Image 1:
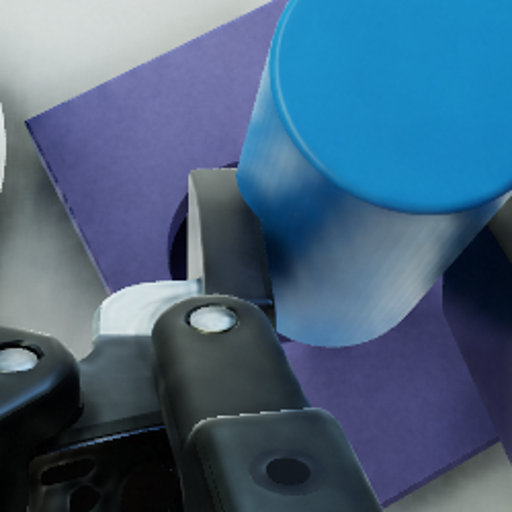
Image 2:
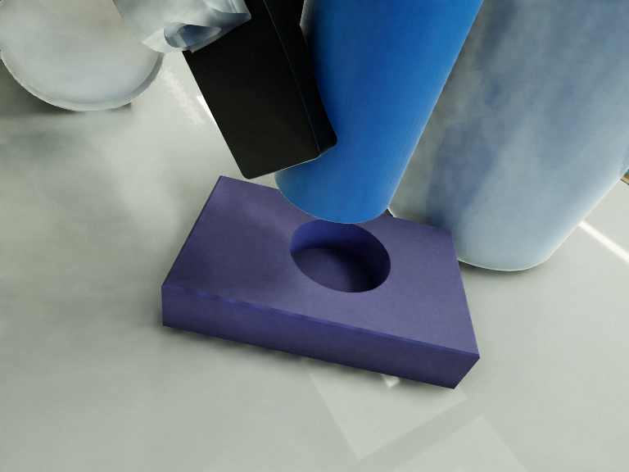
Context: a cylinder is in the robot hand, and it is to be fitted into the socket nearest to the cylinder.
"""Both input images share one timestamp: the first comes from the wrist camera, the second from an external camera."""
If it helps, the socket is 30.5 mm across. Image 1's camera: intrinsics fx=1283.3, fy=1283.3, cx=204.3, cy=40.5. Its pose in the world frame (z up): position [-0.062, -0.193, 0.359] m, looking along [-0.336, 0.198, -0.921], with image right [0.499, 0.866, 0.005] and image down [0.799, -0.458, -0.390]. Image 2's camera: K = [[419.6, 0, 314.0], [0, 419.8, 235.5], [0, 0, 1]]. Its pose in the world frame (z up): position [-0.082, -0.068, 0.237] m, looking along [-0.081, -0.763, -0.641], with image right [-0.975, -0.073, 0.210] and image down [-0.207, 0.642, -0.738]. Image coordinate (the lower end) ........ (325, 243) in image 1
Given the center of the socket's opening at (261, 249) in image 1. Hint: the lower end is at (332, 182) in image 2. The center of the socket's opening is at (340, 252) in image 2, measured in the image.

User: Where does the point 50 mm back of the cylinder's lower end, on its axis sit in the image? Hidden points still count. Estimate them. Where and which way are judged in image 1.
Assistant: (396, 106)
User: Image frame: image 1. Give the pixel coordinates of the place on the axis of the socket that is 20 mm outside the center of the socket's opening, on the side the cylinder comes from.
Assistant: (268, 216)
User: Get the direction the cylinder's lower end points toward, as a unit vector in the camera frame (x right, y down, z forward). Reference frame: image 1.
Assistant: [-0.07, 0.43, 0.90]
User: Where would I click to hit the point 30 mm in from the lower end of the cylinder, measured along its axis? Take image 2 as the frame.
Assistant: (370, 63)
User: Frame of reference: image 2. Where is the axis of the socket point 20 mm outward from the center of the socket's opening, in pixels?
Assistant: (359, 198)
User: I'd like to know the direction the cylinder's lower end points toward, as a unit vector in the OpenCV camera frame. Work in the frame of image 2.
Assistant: [-0.21, 0.69, 0.70]
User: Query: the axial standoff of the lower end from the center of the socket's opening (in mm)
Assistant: 25.4 mm
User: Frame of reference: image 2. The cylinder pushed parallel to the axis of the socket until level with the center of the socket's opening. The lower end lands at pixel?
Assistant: (311, 256)
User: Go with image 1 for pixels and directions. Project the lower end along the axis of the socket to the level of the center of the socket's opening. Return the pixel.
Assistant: (311, 282)
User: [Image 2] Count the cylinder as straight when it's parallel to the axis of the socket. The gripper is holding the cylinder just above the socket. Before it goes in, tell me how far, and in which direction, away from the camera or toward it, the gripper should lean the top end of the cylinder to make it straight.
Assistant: 4 degrees, away from the camera
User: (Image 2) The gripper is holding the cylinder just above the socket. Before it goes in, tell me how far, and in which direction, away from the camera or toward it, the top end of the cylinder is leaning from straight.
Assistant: 4 degrees, toward the camera
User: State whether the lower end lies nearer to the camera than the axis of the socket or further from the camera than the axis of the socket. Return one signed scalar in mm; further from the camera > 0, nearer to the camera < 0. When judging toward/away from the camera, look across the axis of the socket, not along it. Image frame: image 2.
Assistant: -5.3
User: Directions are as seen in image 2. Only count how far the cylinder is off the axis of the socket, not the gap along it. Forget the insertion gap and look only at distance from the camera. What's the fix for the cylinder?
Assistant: Move it away from the camera.
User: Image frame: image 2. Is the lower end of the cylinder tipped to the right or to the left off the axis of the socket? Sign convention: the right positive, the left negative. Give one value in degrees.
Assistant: -1
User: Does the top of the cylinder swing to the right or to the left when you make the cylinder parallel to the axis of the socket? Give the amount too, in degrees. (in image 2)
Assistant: Left, 1°
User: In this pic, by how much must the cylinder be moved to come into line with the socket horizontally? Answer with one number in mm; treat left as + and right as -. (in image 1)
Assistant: +7.7 mm
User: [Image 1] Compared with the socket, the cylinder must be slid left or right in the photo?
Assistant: Left
